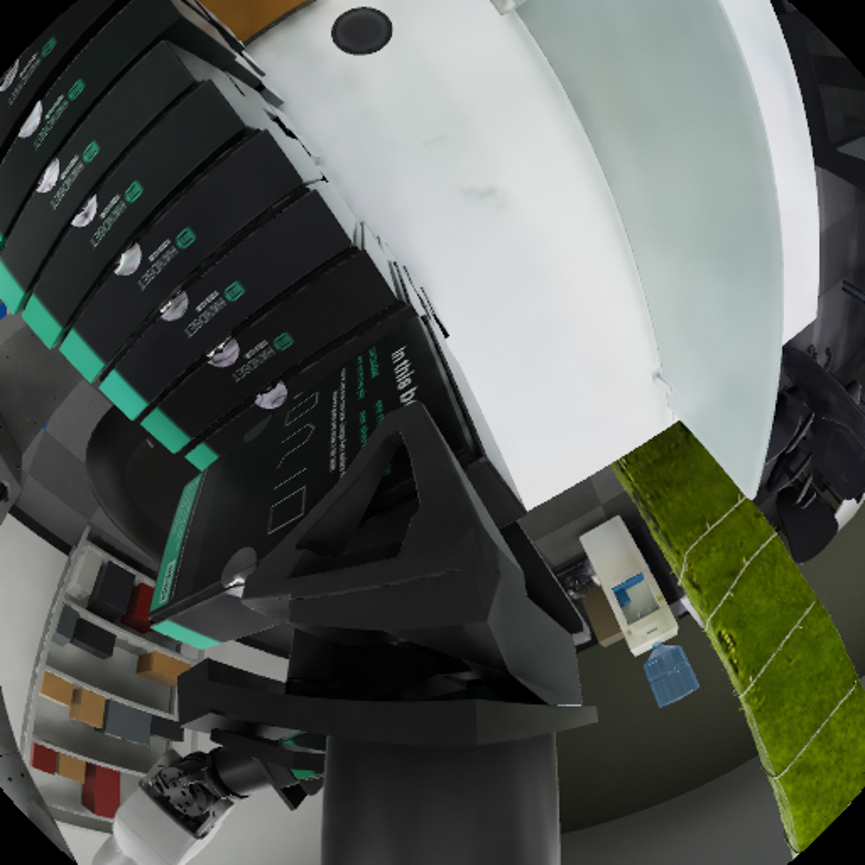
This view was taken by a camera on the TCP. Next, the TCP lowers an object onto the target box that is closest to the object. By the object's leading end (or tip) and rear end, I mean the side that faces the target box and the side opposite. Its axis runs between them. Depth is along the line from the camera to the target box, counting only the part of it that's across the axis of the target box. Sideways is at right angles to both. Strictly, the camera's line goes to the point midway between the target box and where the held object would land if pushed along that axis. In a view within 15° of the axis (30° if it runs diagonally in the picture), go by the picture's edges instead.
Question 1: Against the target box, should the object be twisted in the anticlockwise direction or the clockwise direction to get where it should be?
clockwise

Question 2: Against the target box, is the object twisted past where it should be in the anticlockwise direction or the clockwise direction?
anticlockwise

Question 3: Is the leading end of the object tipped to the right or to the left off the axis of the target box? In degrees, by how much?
0.6 degrees left
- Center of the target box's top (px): (291, 406)
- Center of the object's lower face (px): (298, 430)
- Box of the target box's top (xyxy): [188, 311, 436, 480]
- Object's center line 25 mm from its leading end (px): (295, 459)
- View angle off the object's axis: 39.2 degrees
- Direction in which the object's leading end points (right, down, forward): [-0.18, -0.63, 0.76]
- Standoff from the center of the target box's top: 25.5 mm
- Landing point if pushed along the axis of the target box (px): (303, 406)
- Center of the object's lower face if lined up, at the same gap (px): (286, 431)
